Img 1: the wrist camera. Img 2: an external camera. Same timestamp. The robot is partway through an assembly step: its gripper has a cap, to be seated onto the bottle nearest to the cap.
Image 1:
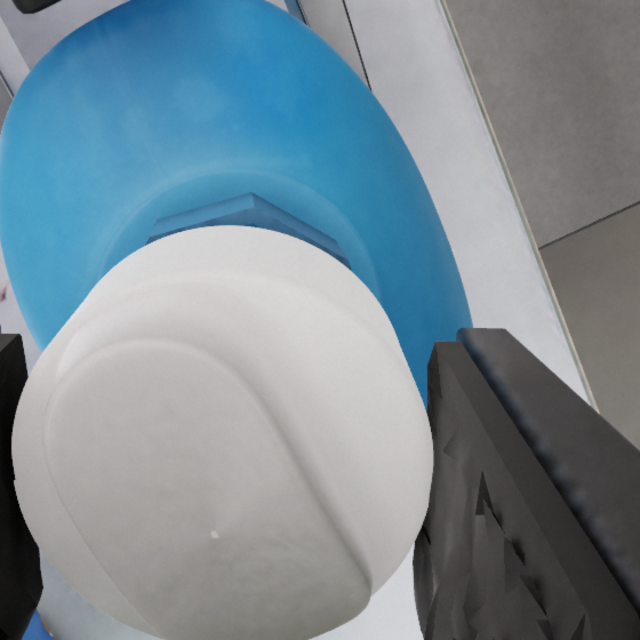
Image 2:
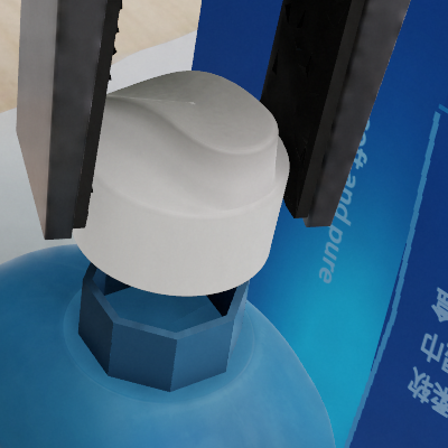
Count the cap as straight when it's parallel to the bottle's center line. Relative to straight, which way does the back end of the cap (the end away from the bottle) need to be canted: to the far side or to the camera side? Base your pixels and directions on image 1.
Camera side
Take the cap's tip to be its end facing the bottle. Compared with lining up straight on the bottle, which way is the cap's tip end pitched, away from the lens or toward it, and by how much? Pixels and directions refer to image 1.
Toward the lens, 3.9°
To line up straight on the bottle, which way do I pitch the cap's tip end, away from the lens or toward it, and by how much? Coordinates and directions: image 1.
Away from the lens, 3.9°
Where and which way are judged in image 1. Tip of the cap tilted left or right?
Right
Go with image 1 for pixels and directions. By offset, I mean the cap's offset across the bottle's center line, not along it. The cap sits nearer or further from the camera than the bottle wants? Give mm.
Further, 2.7 mm.
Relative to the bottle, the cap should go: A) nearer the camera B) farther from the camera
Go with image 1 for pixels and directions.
A
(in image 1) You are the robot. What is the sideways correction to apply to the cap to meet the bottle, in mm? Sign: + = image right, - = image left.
+0.6 mm
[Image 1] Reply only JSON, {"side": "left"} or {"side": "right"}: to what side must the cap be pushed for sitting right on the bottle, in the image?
{"side": "right"}
